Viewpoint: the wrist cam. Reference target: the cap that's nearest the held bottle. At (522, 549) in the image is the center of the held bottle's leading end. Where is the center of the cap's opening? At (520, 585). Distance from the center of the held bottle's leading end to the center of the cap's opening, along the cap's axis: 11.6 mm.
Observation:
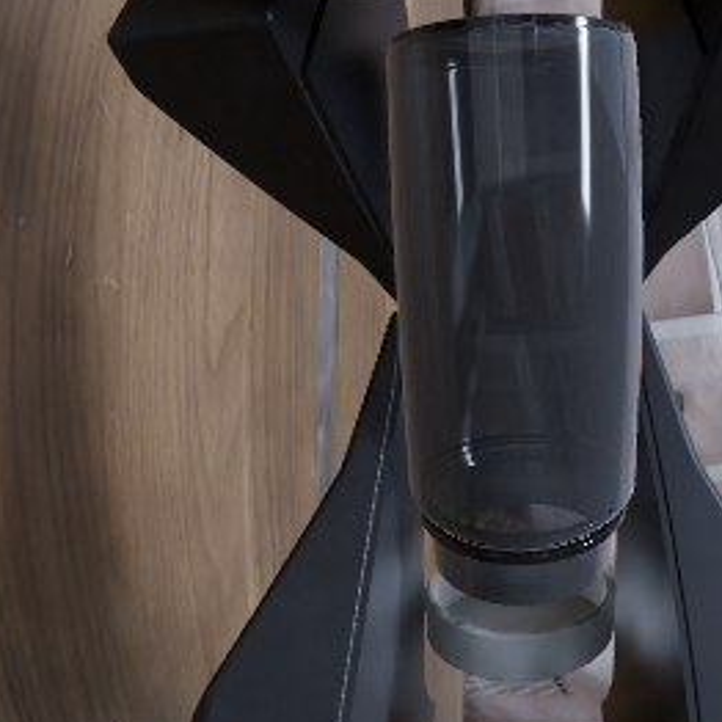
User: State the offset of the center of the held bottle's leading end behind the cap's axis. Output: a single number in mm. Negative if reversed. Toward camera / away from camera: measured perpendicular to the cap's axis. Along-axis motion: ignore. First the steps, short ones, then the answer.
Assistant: Leading end at (522, 549), cap at (520, 585)
Gap along the axis ≈ 11.6 mm
Pushed straight in, it lands at (522, 602)
Its miss has a component of 17.5 px toward the viewer
Scale that way ≈ 2.63 px/mm
Offset = 17.5 / 2.63 = 6.7 mm
Final answer: -6.7
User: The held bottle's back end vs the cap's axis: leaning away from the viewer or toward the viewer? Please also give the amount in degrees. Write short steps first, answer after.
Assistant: If it were straight, the held bottle would be seen about 63° from end-on
It's seen about 52° from end-on
Its back end leans 63 - 52 = 11° toward the viewer, so its leading end points away from the viewer
Final answer: Toward, 11°
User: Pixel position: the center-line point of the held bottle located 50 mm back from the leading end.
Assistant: (519, 275)
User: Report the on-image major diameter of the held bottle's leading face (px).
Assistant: 176 px
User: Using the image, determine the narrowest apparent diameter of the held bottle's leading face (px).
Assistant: 101 px
